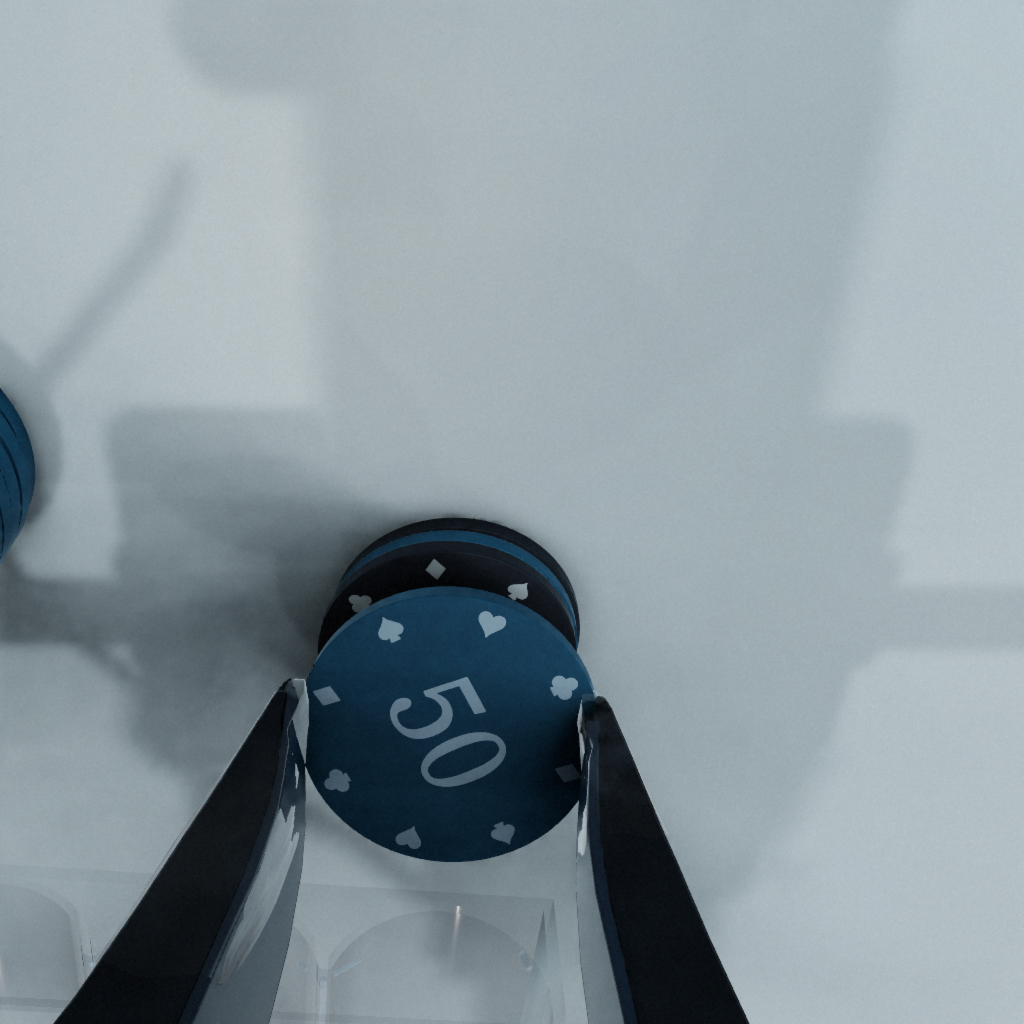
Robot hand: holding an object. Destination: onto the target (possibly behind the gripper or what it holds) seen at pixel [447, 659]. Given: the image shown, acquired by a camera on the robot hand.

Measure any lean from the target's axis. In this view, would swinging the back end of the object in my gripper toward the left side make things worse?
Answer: Yes
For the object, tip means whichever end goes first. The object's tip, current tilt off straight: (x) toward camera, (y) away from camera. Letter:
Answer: y
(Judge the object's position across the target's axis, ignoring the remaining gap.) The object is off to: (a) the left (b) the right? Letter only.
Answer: b
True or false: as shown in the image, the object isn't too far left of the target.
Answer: True
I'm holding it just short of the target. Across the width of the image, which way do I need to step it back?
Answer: To the left.
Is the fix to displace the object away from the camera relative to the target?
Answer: Yes
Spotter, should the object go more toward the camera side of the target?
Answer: No
